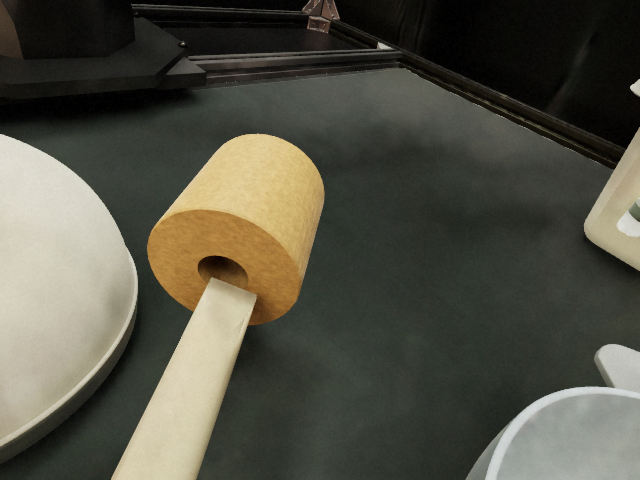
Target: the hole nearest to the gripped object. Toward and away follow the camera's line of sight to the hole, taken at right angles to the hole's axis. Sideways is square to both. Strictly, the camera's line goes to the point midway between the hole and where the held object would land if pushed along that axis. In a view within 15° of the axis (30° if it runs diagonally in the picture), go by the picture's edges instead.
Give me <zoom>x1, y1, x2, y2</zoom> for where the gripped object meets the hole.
<zoom>110, 220, 370, 480</zoom>
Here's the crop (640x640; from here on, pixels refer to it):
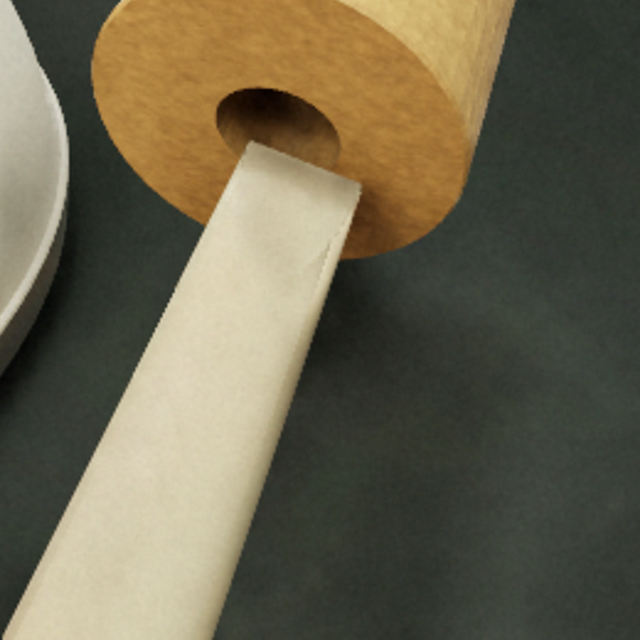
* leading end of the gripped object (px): (303, 170)
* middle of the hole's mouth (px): (278, 133)
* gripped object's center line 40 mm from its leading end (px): (179, 471)
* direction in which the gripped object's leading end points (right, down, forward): [0.03, -0.43, 0.90]
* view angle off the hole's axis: 48°
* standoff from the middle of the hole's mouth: 1.1 mm
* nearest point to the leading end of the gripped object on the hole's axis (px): (274, 140)
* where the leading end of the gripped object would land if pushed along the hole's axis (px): (307, 163)
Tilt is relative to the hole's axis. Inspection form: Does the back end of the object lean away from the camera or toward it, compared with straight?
The back end leans 14° toward the camera.
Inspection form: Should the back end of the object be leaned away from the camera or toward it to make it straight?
The back end should be leaned 14° away from the camera.
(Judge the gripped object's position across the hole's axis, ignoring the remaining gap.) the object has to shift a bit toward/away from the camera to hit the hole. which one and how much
toward, 2.5 mm
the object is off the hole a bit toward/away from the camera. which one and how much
away, 2.5 mm
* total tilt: 14°
